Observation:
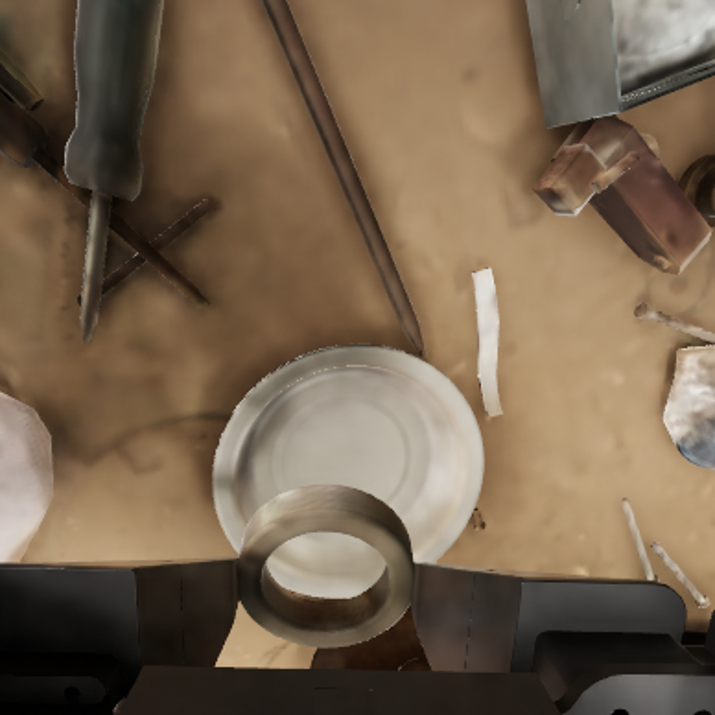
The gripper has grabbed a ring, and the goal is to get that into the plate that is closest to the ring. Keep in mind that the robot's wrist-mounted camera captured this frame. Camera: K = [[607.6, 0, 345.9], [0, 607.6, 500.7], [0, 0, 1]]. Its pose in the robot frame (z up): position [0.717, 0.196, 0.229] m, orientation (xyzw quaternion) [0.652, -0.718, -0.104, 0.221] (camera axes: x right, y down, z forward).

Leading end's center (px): [326, 554]
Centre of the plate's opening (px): [353, 484]
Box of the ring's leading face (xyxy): [241, 482, 410, 616]
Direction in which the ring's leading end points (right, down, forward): [-0.02, -0.55, 0.83]
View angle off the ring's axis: 39°
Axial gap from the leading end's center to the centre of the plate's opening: 56 mm
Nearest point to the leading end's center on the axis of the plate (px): [389, 562]
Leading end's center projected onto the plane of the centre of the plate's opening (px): [303, 477]
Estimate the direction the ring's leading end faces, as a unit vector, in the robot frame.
[0.12, -0.17, -0.98]
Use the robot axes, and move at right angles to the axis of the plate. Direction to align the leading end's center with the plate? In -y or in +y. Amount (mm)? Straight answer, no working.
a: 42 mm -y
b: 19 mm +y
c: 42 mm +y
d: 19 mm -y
d
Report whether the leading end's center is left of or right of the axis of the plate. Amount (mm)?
Left, 17 mm
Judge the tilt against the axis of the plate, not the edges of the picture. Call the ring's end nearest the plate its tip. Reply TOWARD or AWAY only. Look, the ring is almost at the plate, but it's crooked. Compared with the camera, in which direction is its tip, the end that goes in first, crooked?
TOWARD
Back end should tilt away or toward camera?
toward
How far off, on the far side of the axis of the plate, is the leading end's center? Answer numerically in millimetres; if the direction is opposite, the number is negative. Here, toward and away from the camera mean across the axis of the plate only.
-10
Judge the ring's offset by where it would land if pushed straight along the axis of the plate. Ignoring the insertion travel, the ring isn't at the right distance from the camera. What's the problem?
It's too close to the camera.
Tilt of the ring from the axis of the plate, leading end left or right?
Right
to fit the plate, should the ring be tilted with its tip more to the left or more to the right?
left
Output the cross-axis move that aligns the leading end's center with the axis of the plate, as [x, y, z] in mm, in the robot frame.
[-5.7, -18.8, 0.0]
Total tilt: 12°
